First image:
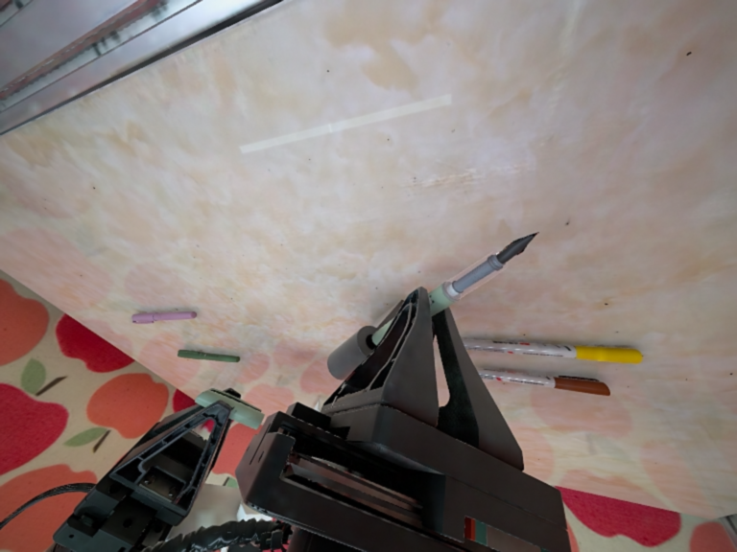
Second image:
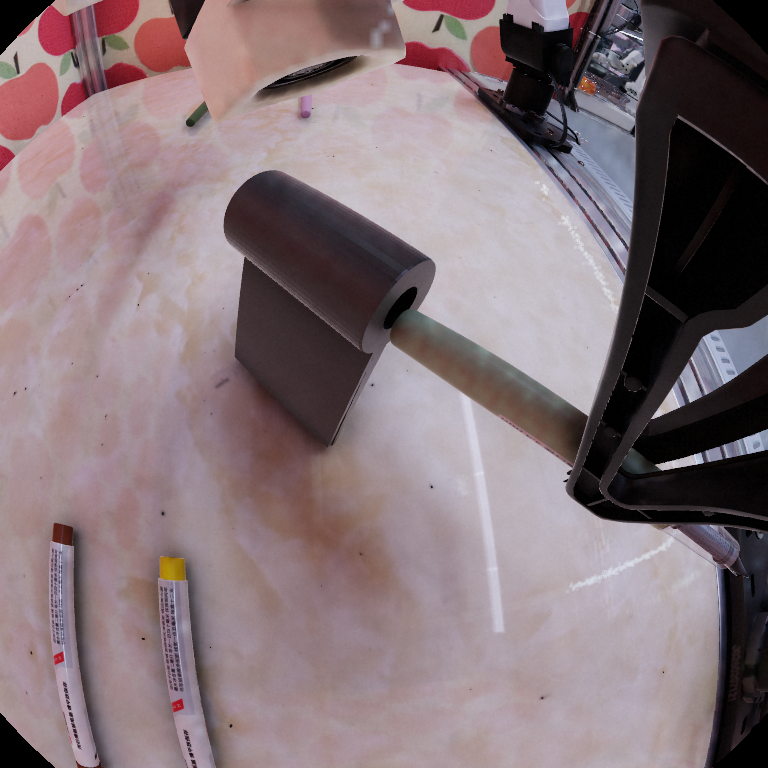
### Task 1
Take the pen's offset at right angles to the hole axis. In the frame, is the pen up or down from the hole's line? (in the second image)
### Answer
It's down from the line in the frame.

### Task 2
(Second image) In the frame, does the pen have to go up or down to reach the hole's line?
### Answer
It has to go up in the frame.

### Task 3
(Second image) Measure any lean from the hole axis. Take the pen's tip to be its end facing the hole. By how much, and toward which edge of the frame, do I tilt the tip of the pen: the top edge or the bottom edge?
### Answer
6.2° toward the top edge

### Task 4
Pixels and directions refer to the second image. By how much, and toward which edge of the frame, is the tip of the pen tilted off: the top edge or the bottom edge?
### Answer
6.2° toward the bottom edge

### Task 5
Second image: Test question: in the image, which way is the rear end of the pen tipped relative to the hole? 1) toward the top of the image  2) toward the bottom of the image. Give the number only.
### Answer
1

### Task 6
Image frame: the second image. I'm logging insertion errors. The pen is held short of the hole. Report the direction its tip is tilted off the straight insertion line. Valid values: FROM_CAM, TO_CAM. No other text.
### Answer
FROM_CAM

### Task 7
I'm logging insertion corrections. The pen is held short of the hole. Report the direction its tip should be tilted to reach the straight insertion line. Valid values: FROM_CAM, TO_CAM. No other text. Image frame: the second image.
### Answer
TO_CAM

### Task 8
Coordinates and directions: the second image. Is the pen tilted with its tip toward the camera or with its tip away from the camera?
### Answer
It's tilted 3.2° with its tip away from the camera.
